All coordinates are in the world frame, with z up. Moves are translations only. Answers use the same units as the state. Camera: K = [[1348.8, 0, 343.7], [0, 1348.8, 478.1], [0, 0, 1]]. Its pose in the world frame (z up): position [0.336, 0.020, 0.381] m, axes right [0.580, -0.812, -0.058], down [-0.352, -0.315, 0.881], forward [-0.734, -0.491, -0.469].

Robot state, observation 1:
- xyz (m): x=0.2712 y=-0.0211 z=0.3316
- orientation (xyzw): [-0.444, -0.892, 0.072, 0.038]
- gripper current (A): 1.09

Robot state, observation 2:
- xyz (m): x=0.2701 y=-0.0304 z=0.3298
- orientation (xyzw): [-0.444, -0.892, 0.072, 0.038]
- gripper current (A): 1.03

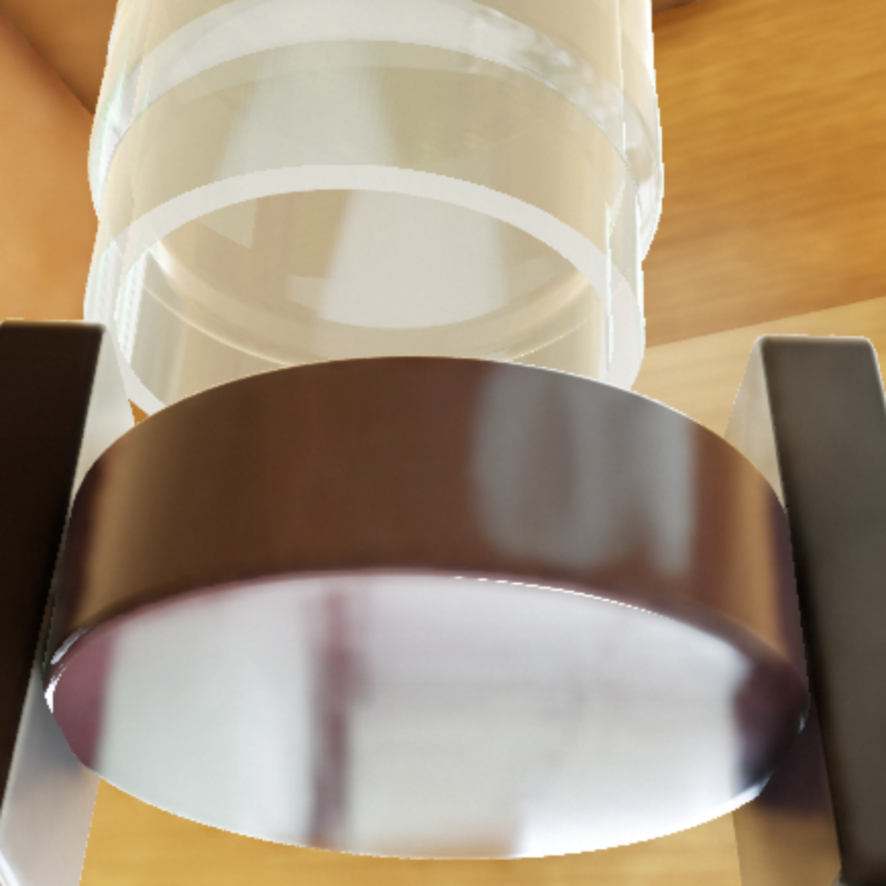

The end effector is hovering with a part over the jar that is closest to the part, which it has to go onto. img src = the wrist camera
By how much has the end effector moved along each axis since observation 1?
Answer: x=-0.0011 y=-0.0093 z=-0.0018
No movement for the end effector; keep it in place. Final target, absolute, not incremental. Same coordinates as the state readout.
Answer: x=0.2701 y=-0.0304 z=0.3298
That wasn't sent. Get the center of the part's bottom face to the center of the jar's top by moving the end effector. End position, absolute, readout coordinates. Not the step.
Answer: x=0.2665 y=-0.0272 z=0.3135
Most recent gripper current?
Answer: 1.03 A
